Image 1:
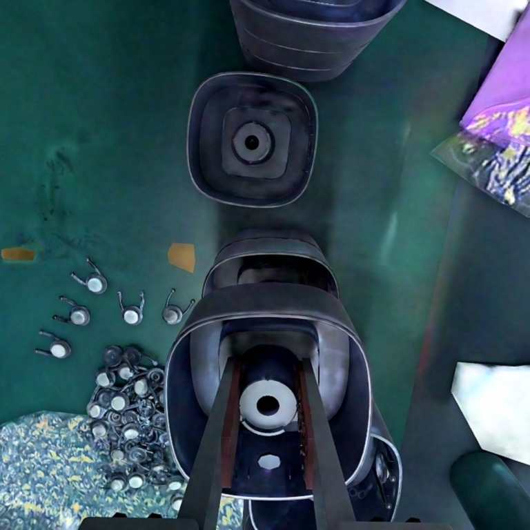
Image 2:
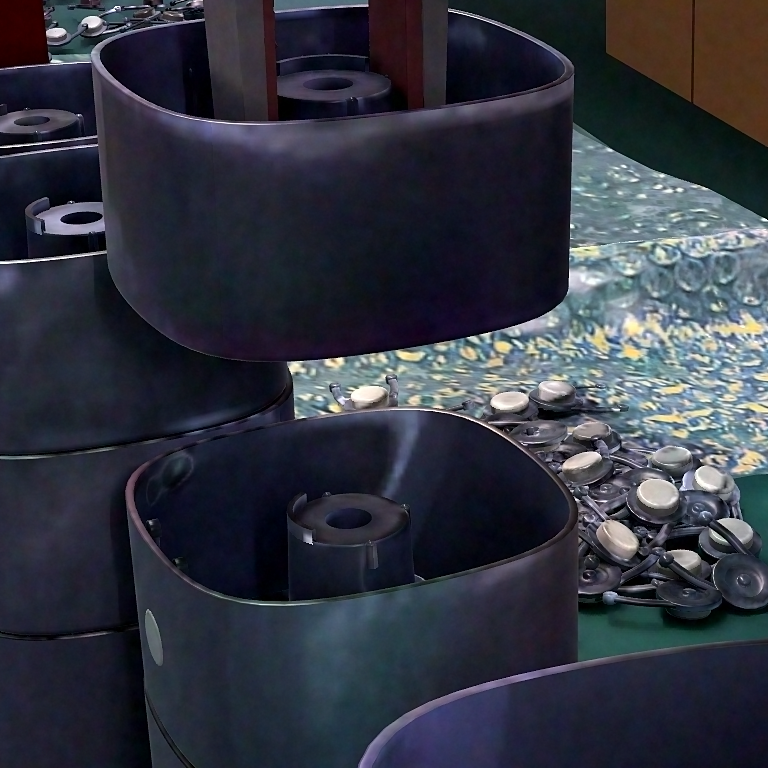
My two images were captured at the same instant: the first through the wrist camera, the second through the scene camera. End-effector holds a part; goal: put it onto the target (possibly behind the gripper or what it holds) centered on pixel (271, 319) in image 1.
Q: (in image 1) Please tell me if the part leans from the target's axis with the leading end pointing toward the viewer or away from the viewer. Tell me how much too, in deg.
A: Away, 0.6°

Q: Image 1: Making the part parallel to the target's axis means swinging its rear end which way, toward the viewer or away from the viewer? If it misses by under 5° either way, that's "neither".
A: neither

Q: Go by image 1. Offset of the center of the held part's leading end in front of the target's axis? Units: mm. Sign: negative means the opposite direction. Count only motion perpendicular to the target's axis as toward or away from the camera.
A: -4.3

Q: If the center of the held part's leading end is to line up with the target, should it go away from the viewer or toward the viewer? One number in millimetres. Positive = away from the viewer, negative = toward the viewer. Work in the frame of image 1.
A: -4.3
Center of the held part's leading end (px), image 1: (269, 361)
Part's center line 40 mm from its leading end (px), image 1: (267, 409)
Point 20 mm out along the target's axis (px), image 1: (271, 333)
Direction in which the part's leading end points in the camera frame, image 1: [0.03, -0.25, 0.97]
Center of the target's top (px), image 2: (346, 495)
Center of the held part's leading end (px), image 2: (333, 278)
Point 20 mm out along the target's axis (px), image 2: (341, 401)
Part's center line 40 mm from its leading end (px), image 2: (327, 71)
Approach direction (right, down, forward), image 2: [0.04, 0.92, 0.38]
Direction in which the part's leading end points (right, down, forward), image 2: [0.02, 0.92, 0.38]
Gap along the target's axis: 43.7 mm
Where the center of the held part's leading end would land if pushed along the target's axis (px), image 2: (344, 485)
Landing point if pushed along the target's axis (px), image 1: (269, 325)
